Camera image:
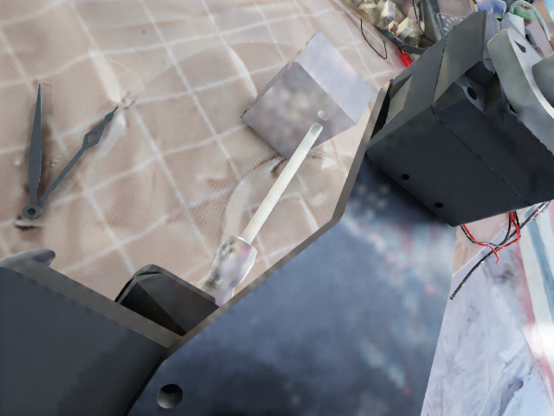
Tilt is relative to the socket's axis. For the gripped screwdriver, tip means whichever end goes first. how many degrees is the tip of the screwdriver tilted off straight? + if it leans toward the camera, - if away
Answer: +6°

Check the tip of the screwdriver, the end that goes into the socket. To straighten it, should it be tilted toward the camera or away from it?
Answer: Away from it
